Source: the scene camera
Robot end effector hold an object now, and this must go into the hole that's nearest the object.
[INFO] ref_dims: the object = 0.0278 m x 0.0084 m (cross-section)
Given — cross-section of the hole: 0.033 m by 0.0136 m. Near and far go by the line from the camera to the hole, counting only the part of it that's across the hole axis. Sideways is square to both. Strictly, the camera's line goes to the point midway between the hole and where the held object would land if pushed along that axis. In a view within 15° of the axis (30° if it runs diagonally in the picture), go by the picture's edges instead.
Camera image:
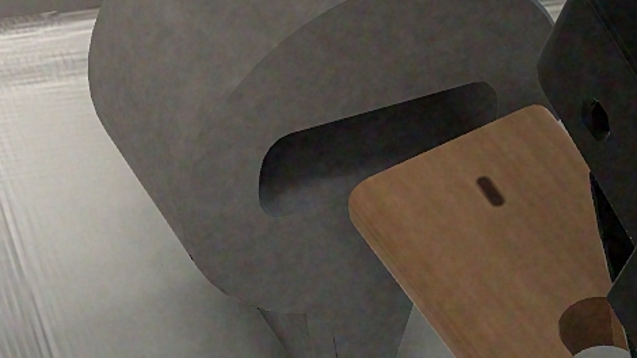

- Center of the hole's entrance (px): (379,149)
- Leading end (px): (450,166)
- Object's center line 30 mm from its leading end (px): (578,323)
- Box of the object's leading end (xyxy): [349, 106, 550, 226]
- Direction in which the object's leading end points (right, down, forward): [-0.37, -0.55, 0.75]
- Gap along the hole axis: 8.7 mm
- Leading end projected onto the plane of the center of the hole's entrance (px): (416,123)
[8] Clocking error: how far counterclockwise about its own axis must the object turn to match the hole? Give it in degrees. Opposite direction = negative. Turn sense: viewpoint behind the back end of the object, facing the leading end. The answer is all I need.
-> -11.3
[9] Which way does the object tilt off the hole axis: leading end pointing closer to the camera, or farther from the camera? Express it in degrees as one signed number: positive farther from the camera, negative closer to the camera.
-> +0.8
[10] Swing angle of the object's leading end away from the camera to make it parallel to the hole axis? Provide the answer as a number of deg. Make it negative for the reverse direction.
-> -0.8
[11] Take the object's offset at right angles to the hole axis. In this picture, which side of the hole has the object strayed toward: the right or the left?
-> It has strayed toward the right.
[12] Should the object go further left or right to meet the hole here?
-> left
